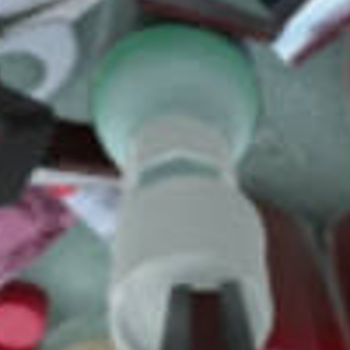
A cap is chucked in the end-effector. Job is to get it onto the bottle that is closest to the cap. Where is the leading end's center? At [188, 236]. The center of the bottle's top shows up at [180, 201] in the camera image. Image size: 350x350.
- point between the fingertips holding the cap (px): [210, 341]
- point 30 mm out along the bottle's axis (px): [184, 295]
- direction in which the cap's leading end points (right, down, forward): [-0.03, -0.43, 0.90]
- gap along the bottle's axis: 9.0 mm
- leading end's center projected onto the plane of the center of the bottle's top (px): [187, 212]

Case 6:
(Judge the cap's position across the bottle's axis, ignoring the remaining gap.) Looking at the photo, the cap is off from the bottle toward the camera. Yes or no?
No

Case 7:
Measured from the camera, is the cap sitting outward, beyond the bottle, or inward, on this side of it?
Outward

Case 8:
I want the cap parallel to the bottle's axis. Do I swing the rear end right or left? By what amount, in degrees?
right, 1°
